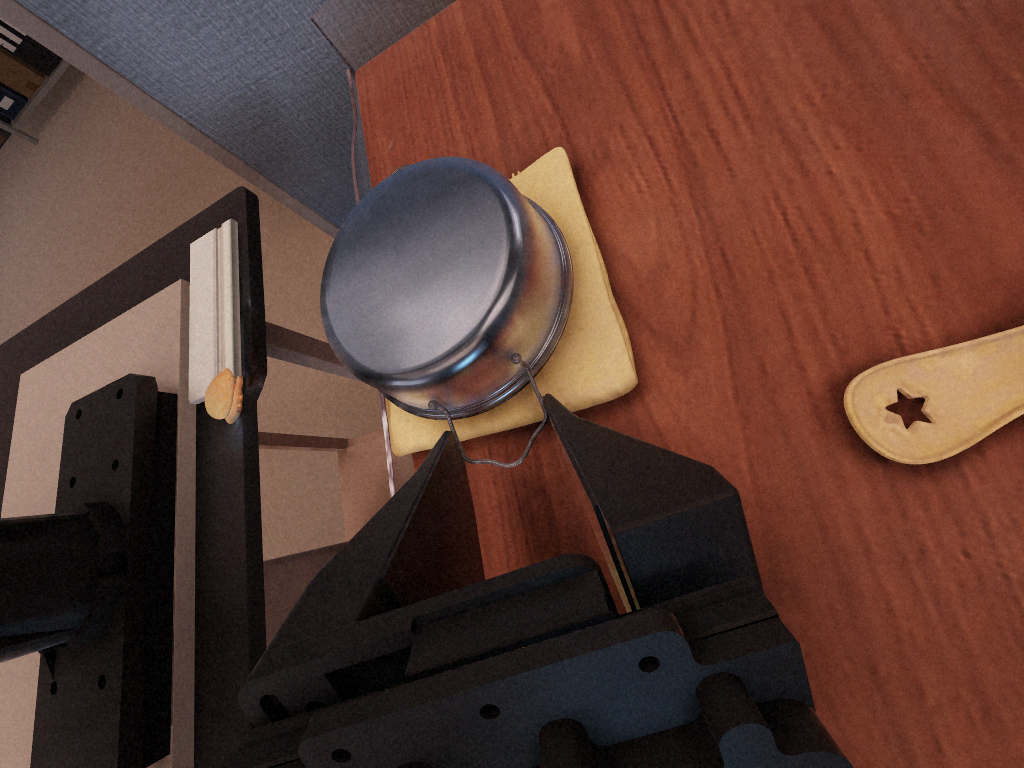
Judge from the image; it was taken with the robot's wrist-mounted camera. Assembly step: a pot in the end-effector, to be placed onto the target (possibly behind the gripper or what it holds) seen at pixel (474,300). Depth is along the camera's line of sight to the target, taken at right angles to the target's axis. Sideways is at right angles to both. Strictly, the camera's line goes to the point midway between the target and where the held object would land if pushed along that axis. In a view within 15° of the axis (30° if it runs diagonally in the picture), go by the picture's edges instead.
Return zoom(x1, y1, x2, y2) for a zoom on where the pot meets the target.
zoom(240, 0, 770, 530)
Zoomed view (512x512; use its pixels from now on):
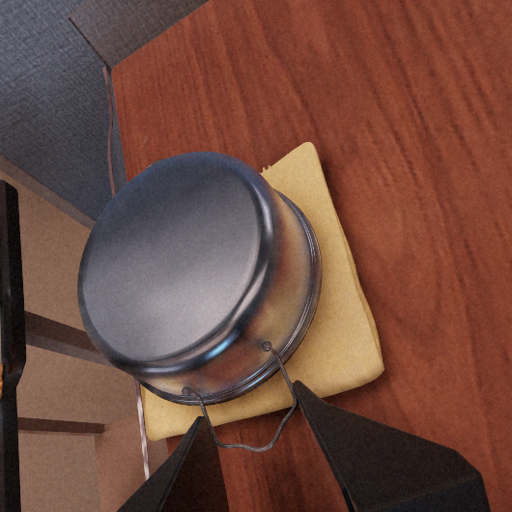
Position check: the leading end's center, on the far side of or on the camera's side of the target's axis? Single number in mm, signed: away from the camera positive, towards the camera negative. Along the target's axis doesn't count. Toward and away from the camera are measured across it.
6
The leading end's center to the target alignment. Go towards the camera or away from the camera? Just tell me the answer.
towards
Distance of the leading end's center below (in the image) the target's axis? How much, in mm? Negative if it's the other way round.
5
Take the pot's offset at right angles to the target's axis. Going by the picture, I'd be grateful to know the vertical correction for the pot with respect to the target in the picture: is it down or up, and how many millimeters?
Up, 5 mm
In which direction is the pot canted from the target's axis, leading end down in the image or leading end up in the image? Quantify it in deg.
1° down
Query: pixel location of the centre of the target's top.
(226, 290)
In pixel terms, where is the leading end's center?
(208, 289)
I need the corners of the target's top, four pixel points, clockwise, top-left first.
(118, 237), (311, 139), (383, 367), (143, 438)
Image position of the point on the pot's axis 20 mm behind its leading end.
(181, 269)
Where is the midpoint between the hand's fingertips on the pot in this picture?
(254, 412)
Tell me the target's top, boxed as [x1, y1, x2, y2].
[118, 139, 383, 438]
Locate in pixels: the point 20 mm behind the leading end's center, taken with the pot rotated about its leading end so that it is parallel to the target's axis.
(181, 269)
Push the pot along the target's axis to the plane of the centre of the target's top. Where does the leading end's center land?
(210, 291)
